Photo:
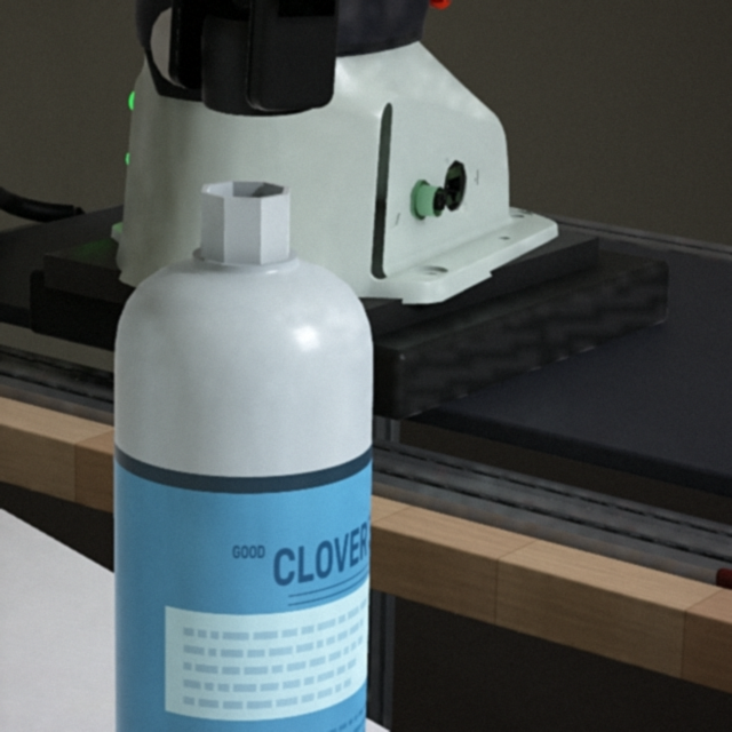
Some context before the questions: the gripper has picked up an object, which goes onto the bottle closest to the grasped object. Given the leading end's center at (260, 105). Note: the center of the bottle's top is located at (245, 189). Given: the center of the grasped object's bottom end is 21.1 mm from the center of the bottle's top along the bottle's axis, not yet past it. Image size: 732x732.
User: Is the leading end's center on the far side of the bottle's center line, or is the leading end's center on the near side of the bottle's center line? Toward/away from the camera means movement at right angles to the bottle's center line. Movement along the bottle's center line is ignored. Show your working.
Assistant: Leading end at (260, 105), bottle at (245, 189)
Gap along the axis ≈ 21.1 mm
Pushed straight on, it lands at (259, 192)
Its miss has a component of 3.1 px to the near side
Scale that way ≈ 0.87 px/mm
Offset = 3.1 / 0.87 = 3.6 mm
Answer: near side

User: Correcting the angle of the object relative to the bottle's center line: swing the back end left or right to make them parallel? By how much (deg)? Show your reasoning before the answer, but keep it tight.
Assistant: Leading end at (260, 105)
10 mm back along its center line: (260, 64)
If it were straight, that would be at (260, 64)
The difference has a component of 0.4 px left
At about 4.22 px/mm, that's 0.4 / 4.22 = 0.1 mm
Its back end leans asin(0.1 / 10) = 1° that way, so its leading end points right
Answer: right, 1°
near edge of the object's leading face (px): (260, 118)
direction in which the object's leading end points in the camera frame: [-0.01, 0.95, 0.30]
